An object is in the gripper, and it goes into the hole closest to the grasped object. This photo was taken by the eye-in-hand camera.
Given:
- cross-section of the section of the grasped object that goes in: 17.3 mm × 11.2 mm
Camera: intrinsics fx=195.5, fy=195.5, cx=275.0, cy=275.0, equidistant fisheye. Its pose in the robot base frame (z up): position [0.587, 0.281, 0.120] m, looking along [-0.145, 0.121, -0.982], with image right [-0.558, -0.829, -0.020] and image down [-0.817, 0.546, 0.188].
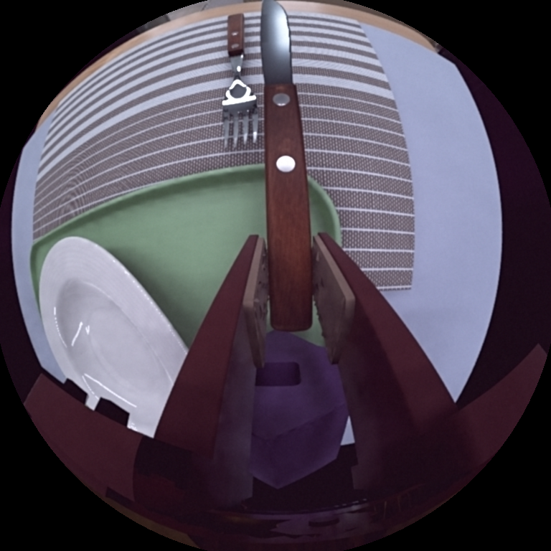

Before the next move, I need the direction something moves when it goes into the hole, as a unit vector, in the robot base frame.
[-0.87, 0.50, 0.00]
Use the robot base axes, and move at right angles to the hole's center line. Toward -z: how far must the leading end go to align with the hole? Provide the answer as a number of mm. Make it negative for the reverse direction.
-6.2
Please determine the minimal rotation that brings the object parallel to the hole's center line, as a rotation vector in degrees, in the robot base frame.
[2, 4, 1]
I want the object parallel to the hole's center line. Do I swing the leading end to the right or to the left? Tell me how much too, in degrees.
1 deg right
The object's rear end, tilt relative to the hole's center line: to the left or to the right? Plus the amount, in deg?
1 deg right
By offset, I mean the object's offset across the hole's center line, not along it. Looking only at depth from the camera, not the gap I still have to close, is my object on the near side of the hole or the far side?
It's on the far side.
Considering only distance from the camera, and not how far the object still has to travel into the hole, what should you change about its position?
Move it closer to the camera
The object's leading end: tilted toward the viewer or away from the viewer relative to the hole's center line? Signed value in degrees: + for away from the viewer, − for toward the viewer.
5
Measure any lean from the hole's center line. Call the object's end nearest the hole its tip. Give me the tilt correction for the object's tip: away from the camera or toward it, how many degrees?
Toward the camera, 5°
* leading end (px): (291, 327)
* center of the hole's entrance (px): (274, 373)
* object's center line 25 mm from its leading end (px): (290, 269)
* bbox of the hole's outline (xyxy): [244, 361, 301, 385]
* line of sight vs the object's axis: 59 deg
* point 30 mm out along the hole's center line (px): (268, 310)
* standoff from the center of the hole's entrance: 19.3 mm
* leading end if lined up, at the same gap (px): (270, 335)
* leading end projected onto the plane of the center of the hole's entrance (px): (292, 364)
